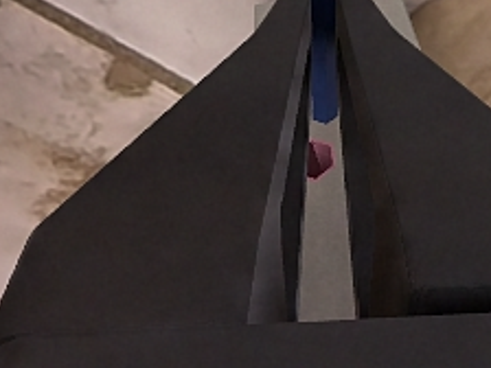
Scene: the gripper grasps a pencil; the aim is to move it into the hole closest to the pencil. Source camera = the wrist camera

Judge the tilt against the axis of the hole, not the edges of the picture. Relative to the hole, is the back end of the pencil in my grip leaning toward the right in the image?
Yes
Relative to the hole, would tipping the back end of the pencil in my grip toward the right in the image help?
No
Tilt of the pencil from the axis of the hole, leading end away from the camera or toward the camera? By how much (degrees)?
0°
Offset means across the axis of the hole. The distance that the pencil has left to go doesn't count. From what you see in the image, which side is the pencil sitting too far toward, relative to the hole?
The right
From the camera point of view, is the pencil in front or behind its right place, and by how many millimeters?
In front, 6.7 mm
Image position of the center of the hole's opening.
(313, 159)
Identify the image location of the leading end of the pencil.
(324, 111)
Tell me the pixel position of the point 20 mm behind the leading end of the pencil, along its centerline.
(323, 56)
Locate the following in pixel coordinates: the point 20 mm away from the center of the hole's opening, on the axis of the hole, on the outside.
(300, 119)
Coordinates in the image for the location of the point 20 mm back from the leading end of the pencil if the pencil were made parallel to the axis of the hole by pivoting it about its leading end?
(309, 60)
